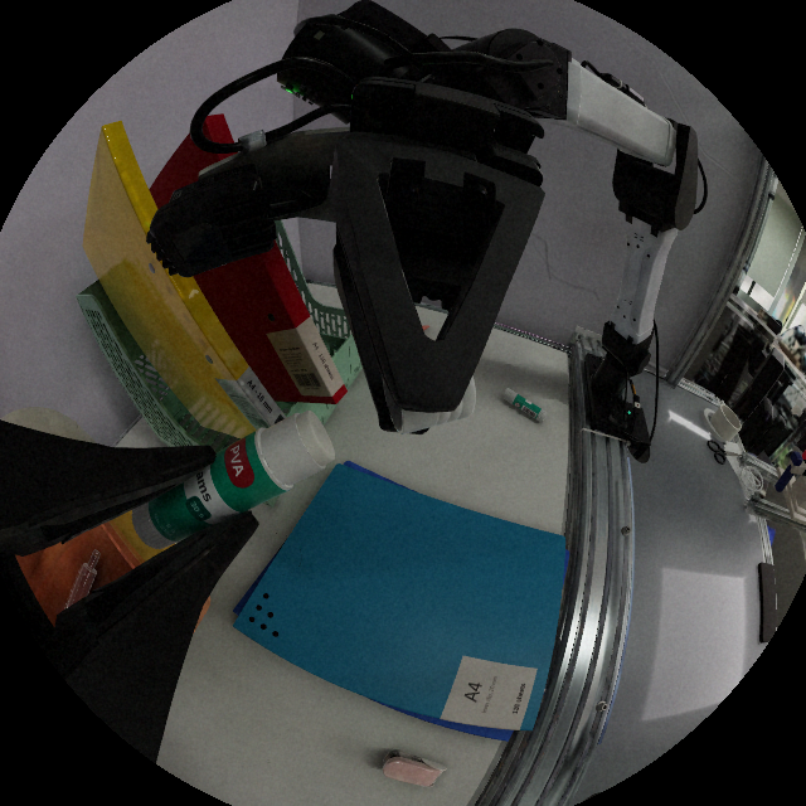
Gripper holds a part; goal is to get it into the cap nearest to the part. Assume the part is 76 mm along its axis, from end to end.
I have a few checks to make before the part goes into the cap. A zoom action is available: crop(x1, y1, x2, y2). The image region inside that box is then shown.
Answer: crop(80, 250, 450, 620)
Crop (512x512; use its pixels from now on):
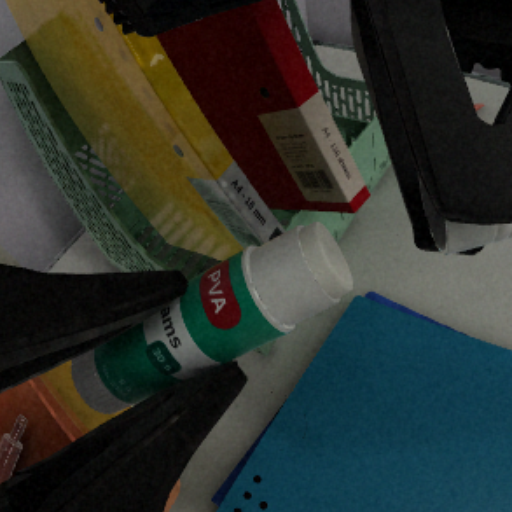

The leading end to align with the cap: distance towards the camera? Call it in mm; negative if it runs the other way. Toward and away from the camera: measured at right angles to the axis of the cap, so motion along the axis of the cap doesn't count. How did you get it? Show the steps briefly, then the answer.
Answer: Leading end at x=336, y=254, cap at x=432, y=205
Gap along the axis ≈ 20.1 mm
Pushed straight in, it lands at x=432, y=231
Its miss has a component of 5.6 px away from the camera
Scale that way ≈ 0.94 px/mm
Offset = 5.6 / 0.94 = 6.0 mm
Final answer: +6.0

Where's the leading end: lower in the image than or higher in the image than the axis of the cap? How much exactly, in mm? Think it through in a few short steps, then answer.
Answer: Leading end at x=336, y=254, cap at x=432, y=205
Gap along the axis ≈ 20.1 mm
Pushed straight in, it lands at x=432, y=231
Its miss has a component of 25.6 px down in the image
Scale that way ≈ 5.07 px/mm
Offset = 25.6 / 5.07 = 5.0 mm
Final answer: lower, 5.0 mm

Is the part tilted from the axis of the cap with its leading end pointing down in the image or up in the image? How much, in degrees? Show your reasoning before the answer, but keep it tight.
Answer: Leading end at x=336, y=254
50 mm back along its center line: x=157, y=347
If it were straight, that would be at x=123, y=303
The difference has a component of 53.0 px down in the image
At about 4.49 px/mm, that's 53.0 / 4.49 = 11.8 mm
Its tail end leans asin(11.8 / 50) = 14° that way, so its leading end points up in the image
Final answer: up, 14°

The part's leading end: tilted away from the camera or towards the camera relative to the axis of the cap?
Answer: towards

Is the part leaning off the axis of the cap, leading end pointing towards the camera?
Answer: yes
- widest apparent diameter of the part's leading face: 79 px
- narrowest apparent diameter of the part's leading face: 15 px
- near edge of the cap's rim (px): x=441, y=201
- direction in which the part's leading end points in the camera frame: [0.89, -0.45, 0.09]
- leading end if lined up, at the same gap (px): x=328, y=229
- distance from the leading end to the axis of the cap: 7.8 mm
